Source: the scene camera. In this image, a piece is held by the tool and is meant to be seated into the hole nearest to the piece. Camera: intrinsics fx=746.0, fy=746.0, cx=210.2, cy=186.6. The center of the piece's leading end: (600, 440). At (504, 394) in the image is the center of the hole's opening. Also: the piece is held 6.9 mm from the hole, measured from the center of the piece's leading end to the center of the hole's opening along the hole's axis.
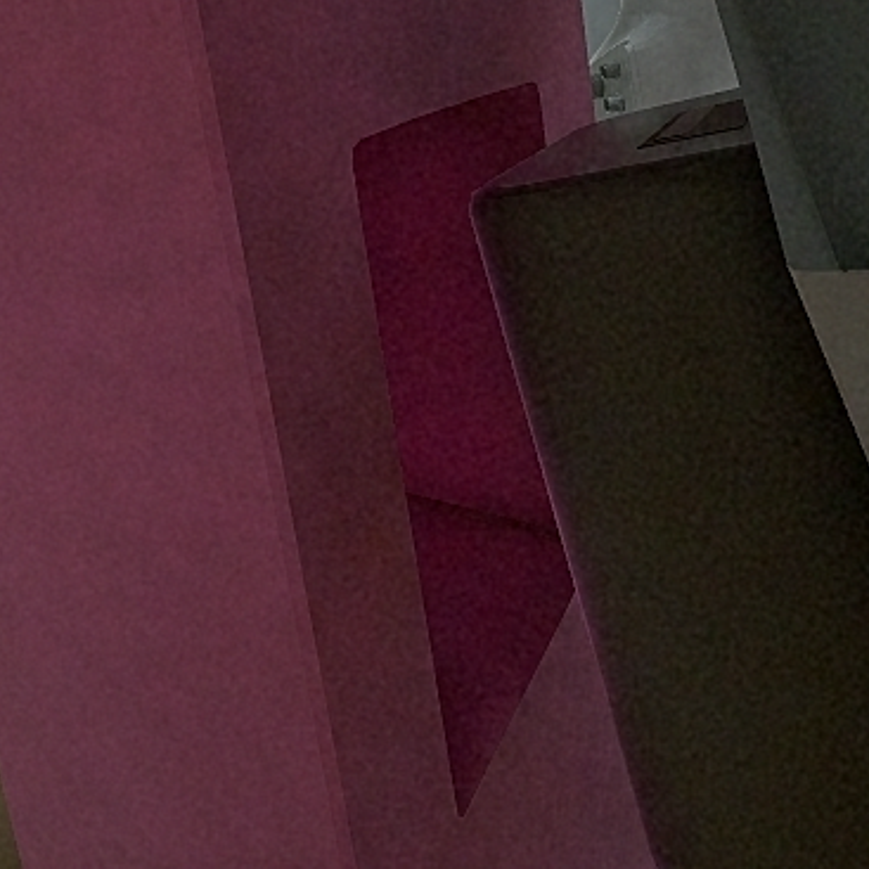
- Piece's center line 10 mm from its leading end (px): (769, 448)
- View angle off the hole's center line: 68.7 degrees
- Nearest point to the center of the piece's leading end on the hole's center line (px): (600, 407)
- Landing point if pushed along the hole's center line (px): (504, 424)
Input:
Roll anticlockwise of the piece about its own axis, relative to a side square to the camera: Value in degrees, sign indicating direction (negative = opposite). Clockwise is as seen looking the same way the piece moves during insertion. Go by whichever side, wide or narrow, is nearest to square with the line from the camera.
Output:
27.4
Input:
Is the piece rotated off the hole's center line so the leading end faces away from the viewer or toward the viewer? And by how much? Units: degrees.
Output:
Away, 2.6 degrees
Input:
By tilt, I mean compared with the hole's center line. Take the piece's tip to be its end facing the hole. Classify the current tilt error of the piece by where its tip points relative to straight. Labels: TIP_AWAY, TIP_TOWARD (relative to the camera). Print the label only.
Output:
TIP_AWAY
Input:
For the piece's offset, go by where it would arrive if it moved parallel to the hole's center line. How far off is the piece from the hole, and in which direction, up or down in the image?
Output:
2.3 mm down
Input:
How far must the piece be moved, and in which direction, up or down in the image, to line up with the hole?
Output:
2.3 mm up
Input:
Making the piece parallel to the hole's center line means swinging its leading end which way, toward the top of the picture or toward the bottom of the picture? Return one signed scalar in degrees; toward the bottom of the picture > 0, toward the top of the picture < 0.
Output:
-7.3
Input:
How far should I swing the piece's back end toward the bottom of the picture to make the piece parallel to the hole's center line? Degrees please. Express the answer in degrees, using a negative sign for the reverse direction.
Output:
7.3
